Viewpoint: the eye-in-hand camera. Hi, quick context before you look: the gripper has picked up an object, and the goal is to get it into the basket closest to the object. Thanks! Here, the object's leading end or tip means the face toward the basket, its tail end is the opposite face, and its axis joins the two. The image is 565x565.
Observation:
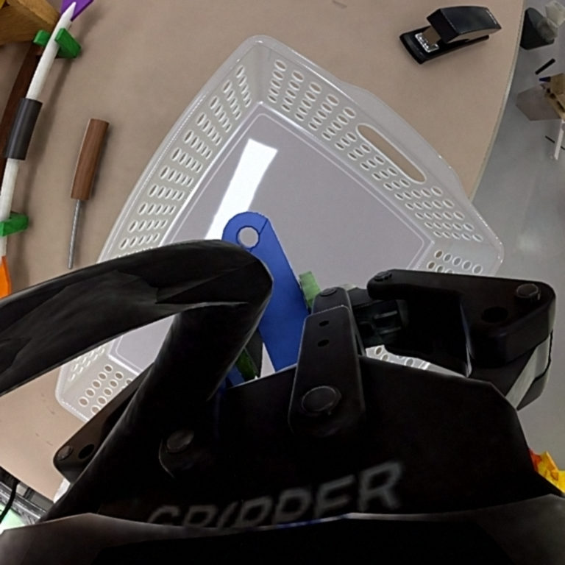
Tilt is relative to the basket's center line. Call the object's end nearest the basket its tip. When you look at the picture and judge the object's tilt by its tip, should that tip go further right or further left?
The tip should go further left.
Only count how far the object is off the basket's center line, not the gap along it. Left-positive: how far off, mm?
-10.7 mm
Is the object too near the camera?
Yes
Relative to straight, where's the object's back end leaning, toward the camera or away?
It's leaning toward the camera.
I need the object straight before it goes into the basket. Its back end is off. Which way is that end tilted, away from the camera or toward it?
Toward the camera.
